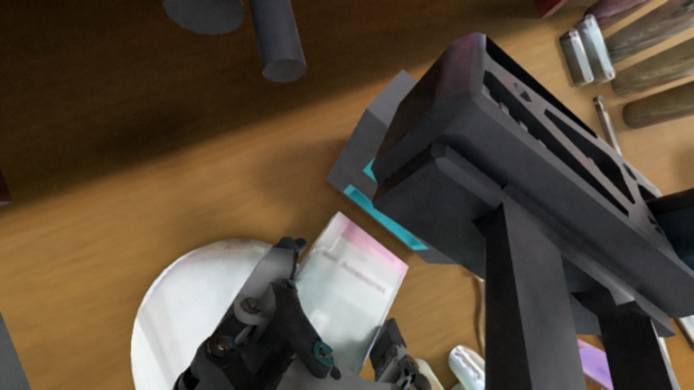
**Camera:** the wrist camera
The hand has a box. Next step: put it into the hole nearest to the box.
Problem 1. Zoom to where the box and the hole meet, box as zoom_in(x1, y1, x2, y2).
zoom_in(290, 130, 510, 350)
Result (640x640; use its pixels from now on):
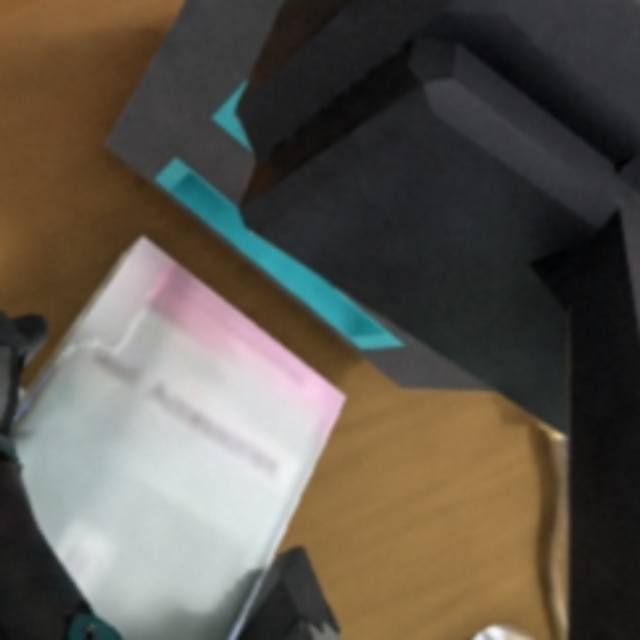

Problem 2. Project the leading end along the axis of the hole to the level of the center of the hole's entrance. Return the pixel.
[272, 261]

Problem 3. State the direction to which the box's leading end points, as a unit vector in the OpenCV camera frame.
[0.53, -0.71, 0.46]

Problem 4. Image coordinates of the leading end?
[231, 322]

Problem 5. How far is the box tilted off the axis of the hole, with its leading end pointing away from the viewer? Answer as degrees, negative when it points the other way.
5.6

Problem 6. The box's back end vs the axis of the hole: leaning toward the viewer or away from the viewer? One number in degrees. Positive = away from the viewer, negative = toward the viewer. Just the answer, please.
-5.6

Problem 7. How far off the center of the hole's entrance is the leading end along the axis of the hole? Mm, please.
22.7 mm

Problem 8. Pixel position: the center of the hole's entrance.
[274, 259]

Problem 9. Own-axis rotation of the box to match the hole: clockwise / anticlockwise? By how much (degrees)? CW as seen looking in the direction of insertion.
0.5° anticlockwise

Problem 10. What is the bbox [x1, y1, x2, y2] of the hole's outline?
[170, 171, 386, 337]

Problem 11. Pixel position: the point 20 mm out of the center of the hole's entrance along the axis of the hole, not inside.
[237, 313]

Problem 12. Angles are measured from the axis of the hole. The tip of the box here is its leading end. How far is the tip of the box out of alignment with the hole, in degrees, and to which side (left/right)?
2.5 degrees, left

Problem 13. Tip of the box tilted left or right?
Left

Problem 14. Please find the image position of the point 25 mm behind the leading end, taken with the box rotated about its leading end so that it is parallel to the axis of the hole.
[180, 397]

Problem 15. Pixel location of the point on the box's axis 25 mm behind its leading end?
[185, 398]

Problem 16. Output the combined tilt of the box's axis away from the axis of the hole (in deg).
6.2
